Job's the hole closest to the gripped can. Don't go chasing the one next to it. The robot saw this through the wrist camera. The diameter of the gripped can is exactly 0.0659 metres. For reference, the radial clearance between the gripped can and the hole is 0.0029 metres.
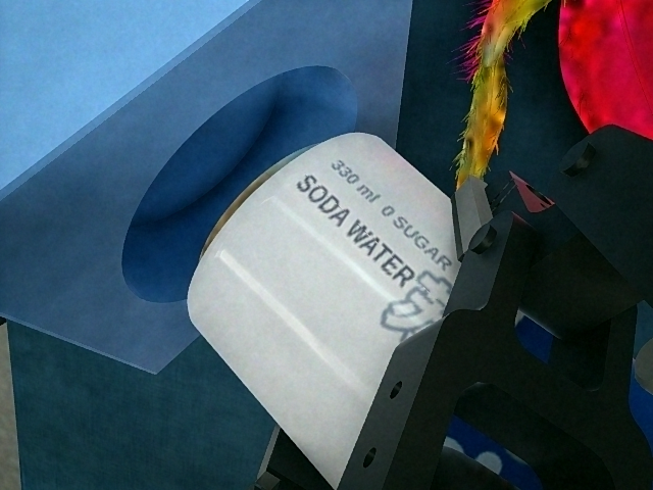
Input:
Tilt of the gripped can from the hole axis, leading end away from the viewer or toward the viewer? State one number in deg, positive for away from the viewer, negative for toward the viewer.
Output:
0

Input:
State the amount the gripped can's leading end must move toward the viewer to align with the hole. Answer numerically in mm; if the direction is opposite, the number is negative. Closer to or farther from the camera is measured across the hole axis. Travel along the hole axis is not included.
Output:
11.0

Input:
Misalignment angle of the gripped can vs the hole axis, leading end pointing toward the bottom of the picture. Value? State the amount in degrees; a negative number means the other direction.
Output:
-1
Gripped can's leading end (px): (275, 218)
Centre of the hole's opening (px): (253, 195)
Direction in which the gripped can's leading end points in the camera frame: [-0.68, -0.67, 0.29]
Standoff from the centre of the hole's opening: 3.8 mm
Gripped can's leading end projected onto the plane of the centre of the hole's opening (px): (265, 208)
